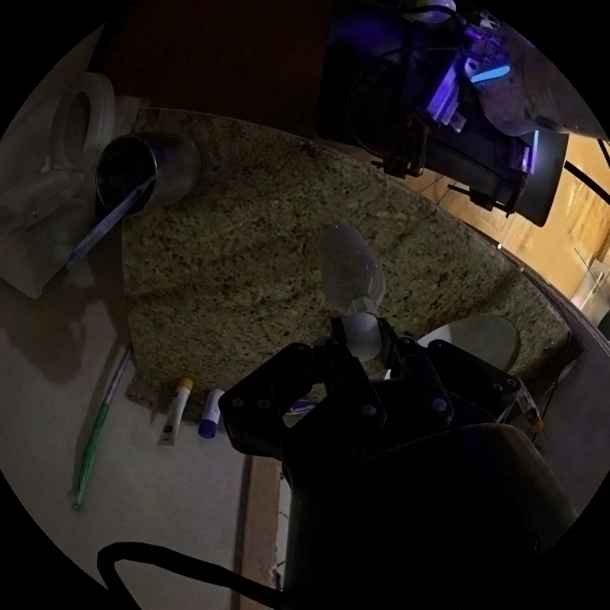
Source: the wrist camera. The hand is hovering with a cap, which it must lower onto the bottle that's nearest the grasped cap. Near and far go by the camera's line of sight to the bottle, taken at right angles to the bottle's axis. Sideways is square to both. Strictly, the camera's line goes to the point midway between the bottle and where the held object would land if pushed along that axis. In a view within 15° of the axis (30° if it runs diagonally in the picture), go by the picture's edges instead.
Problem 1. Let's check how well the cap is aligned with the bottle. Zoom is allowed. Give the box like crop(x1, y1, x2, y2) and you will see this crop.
crop(300, 290, 400, 390)
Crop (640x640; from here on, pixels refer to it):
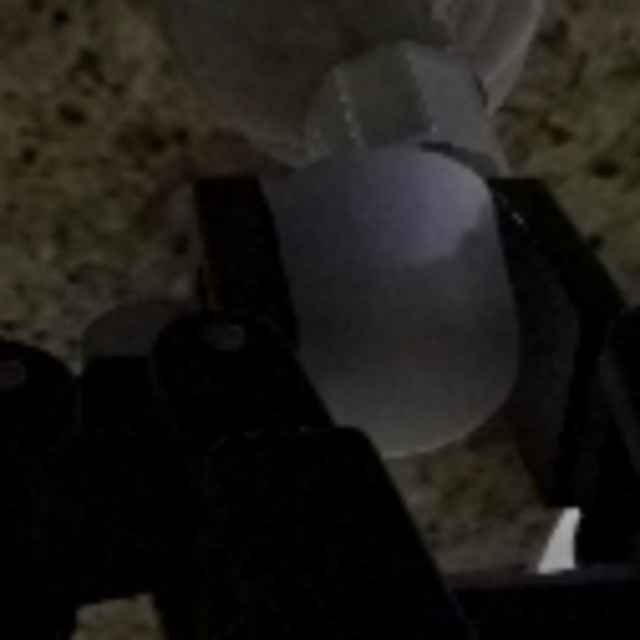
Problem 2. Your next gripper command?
Swing the cap's tail end 4 degrees right and 8 degrees to the near side, pivoting on its leading end. Move the cap 7 mm right and 4 mm to the far side. Then push it straight on.
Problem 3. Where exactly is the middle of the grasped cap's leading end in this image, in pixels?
(371, 232)
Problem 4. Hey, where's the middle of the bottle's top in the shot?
(425, 211)
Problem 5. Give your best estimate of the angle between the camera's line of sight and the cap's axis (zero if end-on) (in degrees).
51 degrees
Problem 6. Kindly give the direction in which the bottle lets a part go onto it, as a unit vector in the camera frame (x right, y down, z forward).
[0.00, -0.58, 0.82]
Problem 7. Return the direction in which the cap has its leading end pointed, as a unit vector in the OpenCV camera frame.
[0.02, -0.70, 0.71]
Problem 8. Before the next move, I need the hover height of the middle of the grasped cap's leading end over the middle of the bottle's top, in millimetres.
5 mm
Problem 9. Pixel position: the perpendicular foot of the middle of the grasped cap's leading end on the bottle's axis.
(434, 239)
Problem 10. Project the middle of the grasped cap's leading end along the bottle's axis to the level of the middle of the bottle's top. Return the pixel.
(363, 203)
